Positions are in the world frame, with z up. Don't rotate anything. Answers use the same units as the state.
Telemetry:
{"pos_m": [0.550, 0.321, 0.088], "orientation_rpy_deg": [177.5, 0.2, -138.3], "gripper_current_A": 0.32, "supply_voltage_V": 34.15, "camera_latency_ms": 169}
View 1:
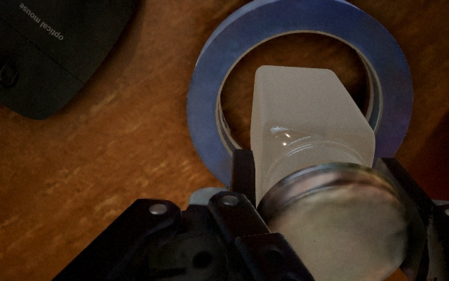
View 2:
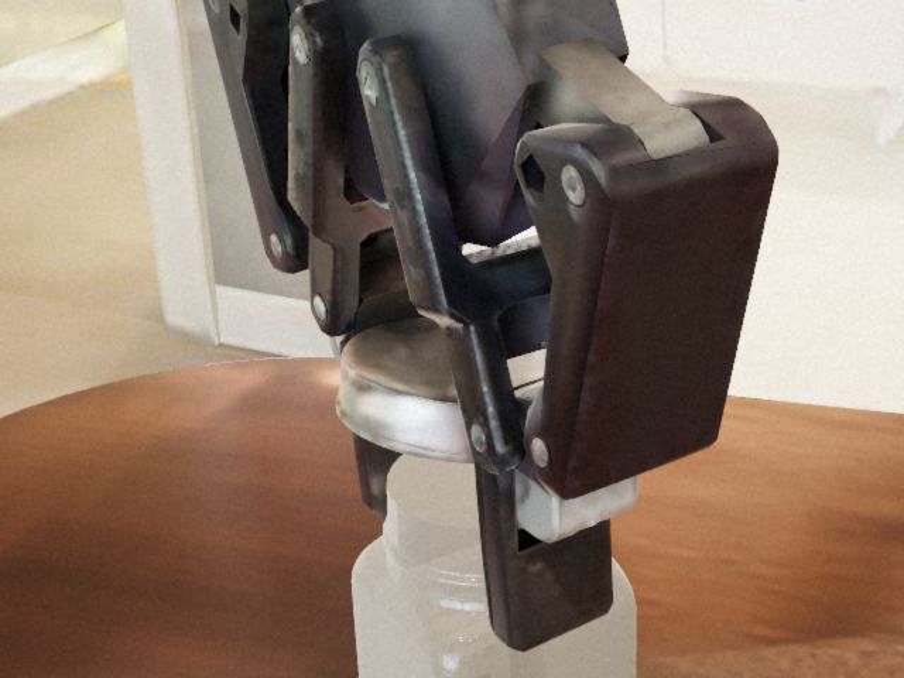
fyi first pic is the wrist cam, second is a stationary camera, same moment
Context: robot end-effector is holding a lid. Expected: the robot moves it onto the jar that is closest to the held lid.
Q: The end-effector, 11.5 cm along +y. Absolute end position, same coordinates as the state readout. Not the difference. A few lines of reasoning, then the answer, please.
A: Now at [0.550, 0.321, 0.088]
Move by [0.000, 0.115, 0.000]
x: 0.550 + 0.000 = 0.550
y: 0.321 + 0.115 = 0.436
z: 0.088 + 0.000 = 0.088
So: [0.550, 0.436, 0.088]

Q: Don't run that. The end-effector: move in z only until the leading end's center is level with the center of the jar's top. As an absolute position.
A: [0.550, 0.321, 0.073]

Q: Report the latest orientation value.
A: [177.5, 0.2, -138.3]
